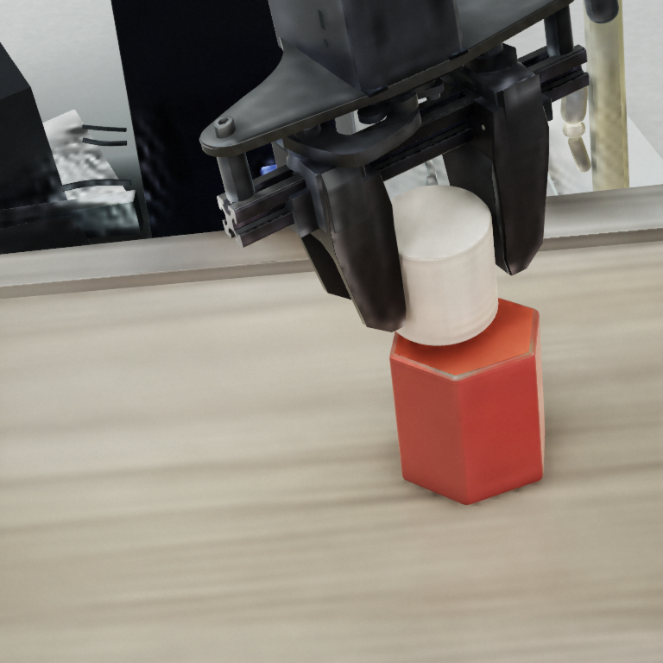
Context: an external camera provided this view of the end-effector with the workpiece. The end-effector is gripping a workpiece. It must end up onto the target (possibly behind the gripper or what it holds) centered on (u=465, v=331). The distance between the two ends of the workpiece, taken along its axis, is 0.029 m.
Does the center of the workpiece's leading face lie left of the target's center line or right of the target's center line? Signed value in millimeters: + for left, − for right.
5
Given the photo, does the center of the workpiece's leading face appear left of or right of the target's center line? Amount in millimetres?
Left, 5 mm
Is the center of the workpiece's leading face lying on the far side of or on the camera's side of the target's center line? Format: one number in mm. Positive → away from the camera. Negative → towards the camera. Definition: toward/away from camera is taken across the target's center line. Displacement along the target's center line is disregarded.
3
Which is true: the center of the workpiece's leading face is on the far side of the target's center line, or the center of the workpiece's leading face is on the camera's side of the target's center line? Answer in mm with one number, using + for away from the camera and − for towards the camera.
3
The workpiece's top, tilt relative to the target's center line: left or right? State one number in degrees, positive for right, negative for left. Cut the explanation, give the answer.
-1
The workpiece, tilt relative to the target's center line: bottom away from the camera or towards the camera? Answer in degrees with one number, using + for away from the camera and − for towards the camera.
11
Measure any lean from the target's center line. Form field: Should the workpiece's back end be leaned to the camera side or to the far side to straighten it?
The back end should be leaned 11° to the far side.
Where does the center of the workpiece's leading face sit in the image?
(442, 308)
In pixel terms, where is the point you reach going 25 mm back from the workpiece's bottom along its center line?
(434, 233)
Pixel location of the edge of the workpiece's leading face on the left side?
(386, 313)
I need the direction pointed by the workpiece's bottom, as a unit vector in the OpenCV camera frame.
[0.12, 0.73, 0.67]
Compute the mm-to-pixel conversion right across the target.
3.9
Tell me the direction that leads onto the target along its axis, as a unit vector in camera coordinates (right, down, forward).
[0.11, 0.84, 0.53]
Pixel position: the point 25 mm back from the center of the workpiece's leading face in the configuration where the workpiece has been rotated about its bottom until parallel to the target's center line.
(434, 223)
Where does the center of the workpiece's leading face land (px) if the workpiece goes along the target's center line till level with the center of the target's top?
(443, 326)
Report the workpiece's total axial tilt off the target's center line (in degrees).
11°
